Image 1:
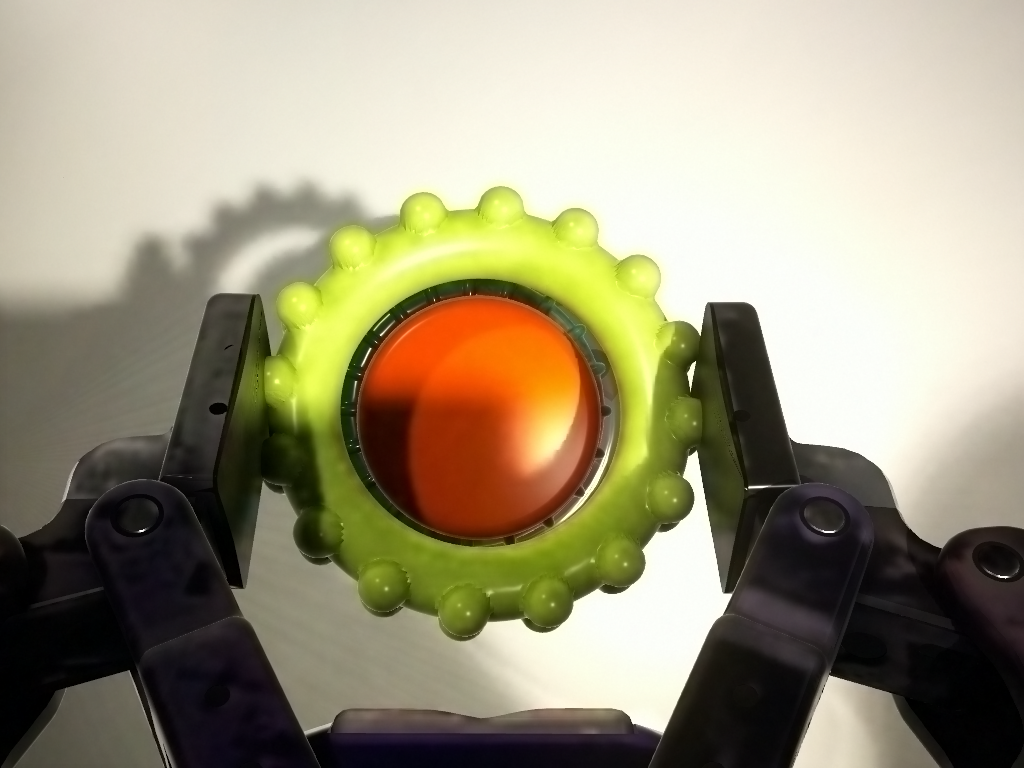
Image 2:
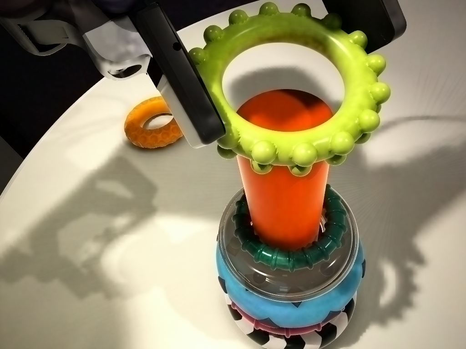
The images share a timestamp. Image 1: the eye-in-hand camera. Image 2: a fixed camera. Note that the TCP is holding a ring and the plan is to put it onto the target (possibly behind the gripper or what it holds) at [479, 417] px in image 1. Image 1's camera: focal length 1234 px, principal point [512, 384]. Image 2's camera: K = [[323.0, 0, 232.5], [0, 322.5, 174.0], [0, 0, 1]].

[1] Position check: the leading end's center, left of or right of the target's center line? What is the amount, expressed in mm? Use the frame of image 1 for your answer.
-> 0.0 mm
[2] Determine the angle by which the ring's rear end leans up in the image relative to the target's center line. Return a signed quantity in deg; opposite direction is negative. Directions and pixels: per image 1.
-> 14.6
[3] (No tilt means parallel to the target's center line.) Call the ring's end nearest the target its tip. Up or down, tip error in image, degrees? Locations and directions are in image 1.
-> Down 14.6°
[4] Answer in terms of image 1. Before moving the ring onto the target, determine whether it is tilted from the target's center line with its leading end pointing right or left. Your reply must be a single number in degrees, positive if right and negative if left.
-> -0.7
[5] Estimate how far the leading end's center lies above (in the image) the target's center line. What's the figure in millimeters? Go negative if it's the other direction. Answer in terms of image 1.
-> -0.1
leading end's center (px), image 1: [480, 420]
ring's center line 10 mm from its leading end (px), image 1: [482, 404]
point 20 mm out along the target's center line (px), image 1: [481, 420]
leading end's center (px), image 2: [280, 96]
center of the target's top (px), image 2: [281, 117]
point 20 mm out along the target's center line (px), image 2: [279, 73]
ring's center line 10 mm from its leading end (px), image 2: [283, 77]
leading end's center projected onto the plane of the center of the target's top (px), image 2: [281, 117]
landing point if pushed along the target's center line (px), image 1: [479, 418]
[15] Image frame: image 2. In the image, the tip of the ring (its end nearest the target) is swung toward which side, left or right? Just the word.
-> left
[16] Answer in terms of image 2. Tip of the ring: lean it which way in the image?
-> Right
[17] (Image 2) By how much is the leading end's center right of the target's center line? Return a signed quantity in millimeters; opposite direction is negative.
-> -0.1
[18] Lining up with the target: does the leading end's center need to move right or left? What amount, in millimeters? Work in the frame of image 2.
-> 0.1 mm right
